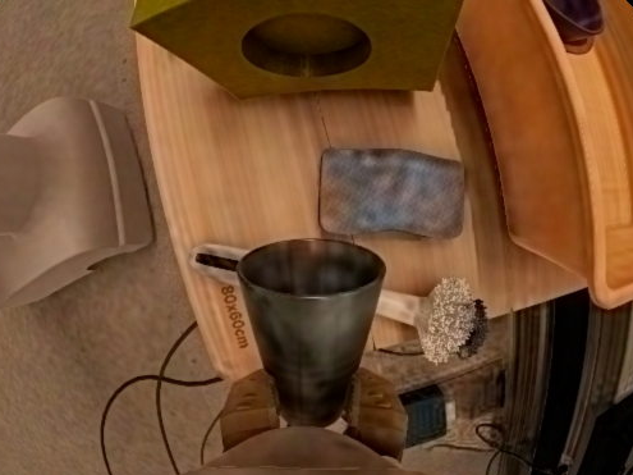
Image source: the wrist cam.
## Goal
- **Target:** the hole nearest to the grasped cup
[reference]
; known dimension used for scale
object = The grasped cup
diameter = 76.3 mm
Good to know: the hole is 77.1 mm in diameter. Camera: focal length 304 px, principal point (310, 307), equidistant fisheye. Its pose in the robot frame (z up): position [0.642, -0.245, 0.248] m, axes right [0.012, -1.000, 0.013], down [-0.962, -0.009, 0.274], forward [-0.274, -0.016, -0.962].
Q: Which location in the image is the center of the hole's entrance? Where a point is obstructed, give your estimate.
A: (306, 50)
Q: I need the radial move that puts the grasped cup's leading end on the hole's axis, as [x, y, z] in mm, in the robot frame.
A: [0.0, 4.1, -17.2]
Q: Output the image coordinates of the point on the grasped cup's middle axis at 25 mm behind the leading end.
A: (311, 304)
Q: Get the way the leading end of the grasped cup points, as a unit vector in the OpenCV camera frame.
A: [0.00, -0.86, -0.50]
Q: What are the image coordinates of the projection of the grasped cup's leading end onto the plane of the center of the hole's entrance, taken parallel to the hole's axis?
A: (314, 35)
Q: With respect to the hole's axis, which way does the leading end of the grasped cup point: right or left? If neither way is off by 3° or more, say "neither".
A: neither
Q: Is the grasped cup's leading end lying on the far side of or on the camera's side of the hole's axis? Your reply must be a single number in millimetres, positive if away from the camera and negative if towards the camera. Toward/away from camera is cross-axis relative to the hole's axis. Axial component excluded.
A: -17.2
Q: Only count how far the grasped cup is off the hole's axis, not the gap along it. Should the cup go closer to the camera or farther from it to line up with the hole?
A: Farther
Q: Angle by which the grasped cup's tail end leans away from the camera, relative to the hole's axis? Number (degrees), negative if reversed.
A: +14
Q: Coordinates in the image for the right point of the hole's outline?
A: (371, 54)
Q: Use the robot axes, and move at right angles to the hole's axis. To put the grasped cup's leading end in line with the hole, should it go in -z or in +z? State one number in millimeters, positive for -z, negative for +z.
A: +17.2
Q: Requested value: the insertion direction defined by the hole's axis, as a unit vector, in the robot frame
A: [1.00, 0.00, 0.00]
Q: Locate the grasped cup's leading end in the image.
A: (311, 260)
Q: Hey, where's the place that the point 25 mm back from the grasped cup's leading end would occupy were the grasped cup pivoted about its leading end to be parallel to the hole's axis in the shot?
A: (310, 308)
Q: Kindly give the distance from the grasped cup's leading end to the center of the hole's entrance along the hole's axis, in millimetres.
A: 126.1
